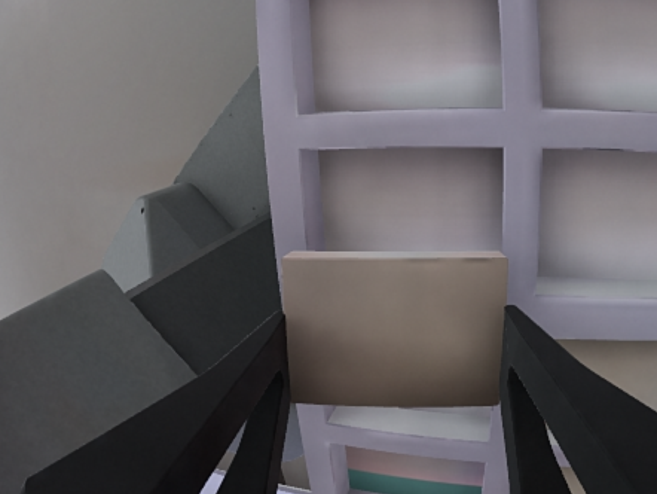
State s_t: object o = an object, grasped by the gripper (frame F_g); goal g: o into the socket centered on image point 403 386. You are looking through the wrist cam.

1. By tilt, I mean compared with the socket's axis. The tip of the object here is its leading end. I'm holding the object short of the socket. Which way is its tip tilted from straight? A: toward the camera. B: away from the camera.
B

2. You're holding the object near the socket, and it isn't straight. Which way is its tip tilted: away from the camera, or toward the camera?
away

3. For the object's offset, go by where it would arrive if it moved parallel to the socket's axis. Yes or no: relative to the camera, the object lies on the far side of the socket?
No

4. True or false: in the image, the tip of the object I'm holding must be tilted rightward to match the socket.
True

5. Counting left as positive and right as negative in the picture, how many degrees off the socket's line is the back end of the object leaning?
-8°
